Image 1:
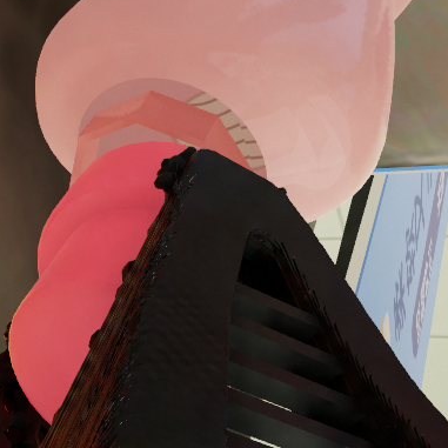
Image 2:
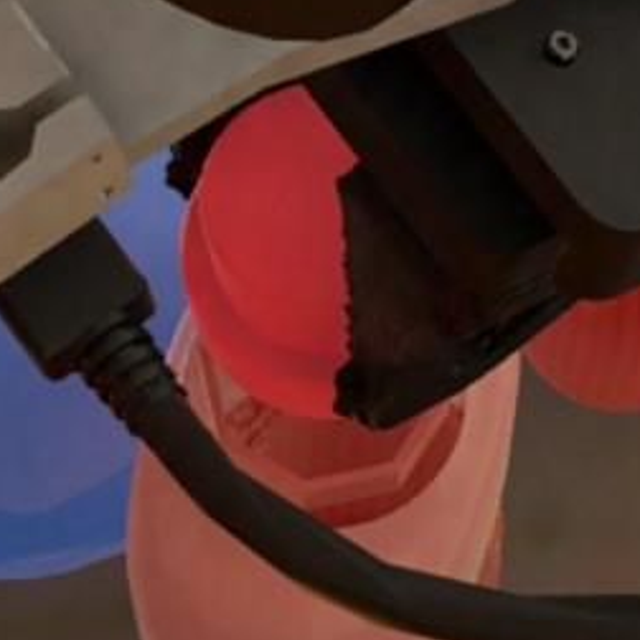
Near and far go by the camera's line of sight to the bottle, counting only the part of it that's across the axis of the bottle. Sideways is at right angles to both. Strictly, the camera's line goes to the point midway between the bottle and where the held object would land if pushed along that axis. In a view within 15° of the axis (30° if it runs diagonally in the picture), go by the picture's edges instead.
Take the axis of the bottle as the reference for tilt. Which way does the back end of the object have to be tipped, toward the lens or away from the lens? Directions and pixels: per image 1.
Away from the lens

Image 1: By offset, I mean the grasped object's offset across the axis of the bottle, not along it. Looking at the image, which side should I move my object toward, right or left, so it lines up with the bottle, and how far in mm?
Left, 7.3 mm

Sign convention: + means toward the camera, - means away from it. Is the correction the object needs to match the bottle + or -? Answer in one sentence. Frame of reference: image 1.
The correction is -.

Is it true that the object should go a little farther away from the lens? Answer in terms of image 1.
Yes

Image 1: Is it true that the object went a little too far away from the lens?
No
